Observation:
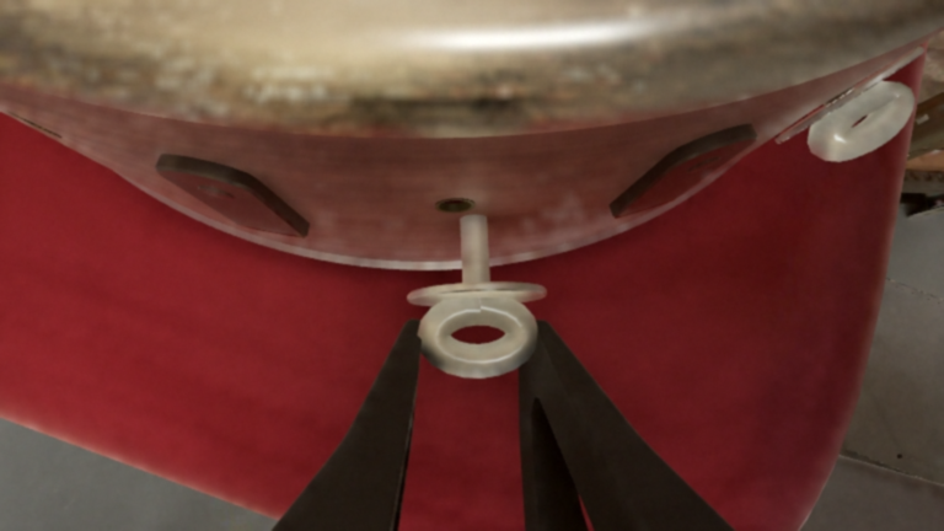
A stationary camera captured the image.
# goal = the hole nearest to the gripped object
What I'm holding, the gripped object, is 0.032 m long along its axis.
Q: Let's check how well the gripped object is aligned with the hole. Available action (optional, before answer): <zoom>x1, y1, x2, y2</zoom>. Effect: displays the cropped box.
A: <zoom>320, 180, 530, 390</zoom>
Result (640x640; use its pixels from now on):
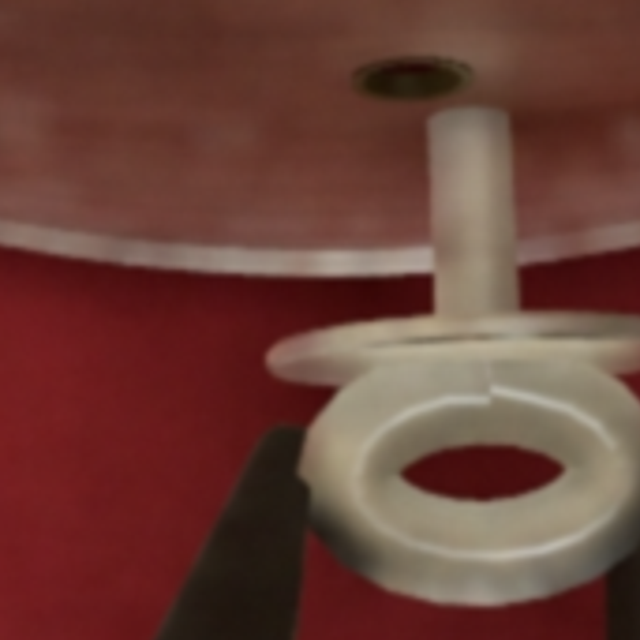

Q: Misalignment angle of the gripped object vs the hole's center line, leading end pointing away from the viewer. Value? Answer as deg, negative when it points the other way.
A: 1

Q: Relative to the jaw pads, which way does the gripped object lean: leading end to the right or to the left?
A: left

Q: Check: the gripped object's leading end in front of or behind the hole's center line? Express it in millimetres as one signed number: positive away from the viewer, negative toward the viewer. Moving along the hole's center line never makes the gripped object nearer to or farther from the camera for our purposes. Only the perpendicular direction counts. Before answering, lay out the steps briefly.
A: Leading end at (469, 119), hole at (412, 83)
Gap along the axis ≈ 1.3 mm
Pushed straight in, it lands at (467, 100)
Its miss has a component of 20.3 px away from the viewer
Scale that way ≈ 4.8 px/mm
Offset = 20.3 / 4.8 = 4.2 mm
Answer: 4.2

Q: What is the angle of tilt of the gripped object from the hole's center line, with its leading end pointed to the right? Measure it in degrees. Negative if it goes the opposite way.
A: 1

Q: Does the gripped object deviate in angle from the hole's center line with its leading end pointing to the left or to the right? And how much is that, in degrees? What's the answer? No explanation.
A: right, 1 degree
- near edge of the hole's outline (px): (410, 67)
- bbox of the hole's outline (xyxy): [363, 67, 460, 98]
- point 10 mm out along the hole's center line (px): (420, 236)
